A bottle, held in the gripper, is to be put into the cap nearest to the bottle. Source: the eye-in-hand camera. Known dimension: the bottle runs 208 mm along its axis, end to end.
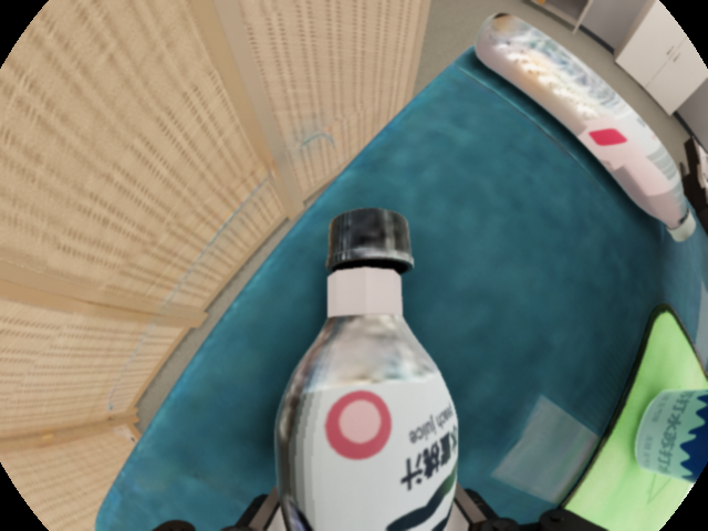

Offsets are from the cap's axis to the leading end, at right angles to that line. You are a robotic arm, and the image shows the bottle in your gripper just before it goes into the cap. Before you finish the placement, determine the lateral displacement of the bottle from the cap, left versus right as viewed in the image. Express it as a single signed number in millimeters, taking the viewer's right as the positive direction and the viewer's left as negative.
-2.3 mm

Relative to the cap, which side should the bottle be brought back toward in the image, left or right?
Right

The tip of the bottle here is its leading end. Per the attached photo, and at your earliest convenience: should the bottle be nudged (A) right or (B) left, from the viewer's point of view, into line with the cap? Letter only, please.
A
